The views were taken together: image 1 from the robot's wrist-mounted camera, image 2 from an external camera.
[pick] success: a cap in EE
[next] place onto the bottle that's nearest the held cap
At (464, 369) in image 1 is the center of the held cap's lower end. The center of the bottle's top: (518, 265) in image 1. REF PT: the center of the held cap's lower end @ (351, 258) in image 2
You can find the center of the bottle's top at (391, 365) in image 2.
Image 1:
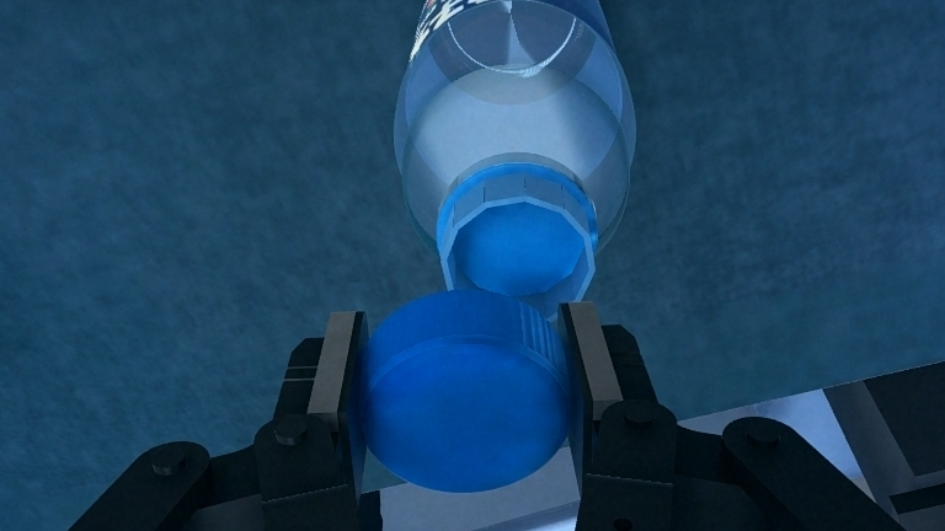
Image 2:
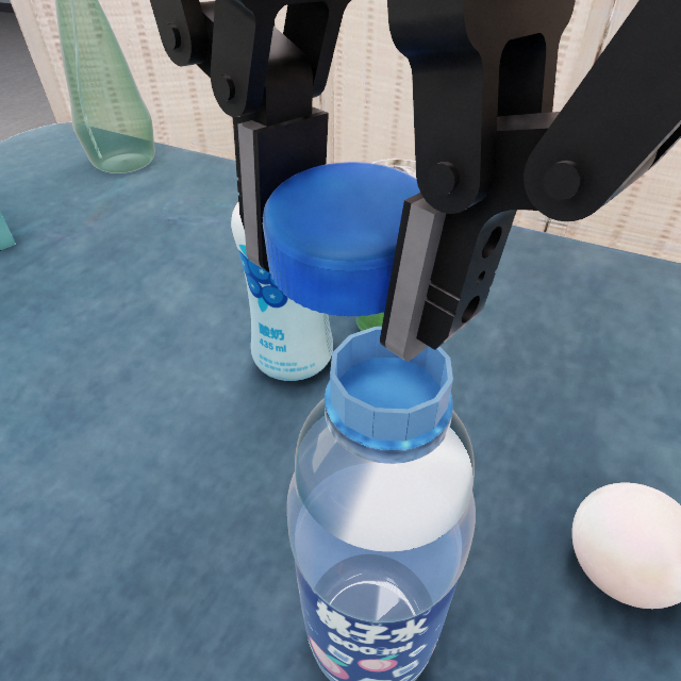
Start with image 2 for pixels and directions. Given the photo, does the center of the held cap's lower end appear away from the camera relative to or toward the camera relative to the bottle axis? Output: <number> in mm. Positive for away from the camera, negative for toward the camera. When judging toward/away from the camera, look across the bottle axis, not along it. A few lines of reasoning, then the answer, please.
Image 2: leading end at (351, 258), bottle at (391, 365)
Image 1: leading end at (464, 369), bottle at (518, 265)
Let g be the gap along the axis, d the offset away from image 2's camera, and s the offset to the right in image 2
s ≈ -11.6 mm
In image 2 it looks 25.1 mm out along the axis: 0.71 g + 0.71 d + 0.04 s = 25.1
In image 1 it looks 20.0 mm out along the axis: 0.51 g - 0.69 d - 0.51 s = 20.0
Solving: g = 32.4 mm, d = 3.6 mm
Answer: +3.6
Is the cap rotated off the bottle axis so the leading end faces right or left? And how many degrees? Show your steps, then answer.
Leading end at (351, 258)
10 mm back along its center line: (351, 224)
If it were straight, that would be at (352, 221)
The difference has a component of 0.5 px left
At about 4.36 px/mm, that's 0.5 / 4.36 = 0.1 mm
Its tail end leans asin(0.1 / 10) = 1° that way, so its leading end points right
Answer: 1° right
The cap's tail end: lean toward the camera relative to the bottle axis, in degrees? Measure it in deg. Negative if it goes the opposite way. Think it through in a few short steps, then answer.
Leading end at (351, 258)
10 mm back along its center line: (351, 224)
If it were straight, that would be at (352, 221)
The difference has a component of 2.3 px toward the camera
At about 2.22 px/mm, that's 2.3 / 2.22 = 1.0 mm
Its tail end leans asin(1.0 / 10) = 6° that way, so its leading end points away from the camera
Answer: +6
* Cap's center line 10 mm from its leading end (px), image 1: (466, 405)
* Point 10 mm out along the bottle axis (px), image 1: (519, 288)
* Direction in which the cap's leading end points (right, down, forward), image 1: [-0.04, -0.58, 0.81]
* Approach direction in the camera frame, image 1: [0.02, -0.51, 0.86]
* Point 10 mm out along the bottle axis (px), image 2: (393, 339)
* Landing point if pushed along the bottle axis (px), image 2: (350, 354)
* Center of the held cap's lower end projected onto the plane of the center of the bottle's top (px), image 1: (467, 283)
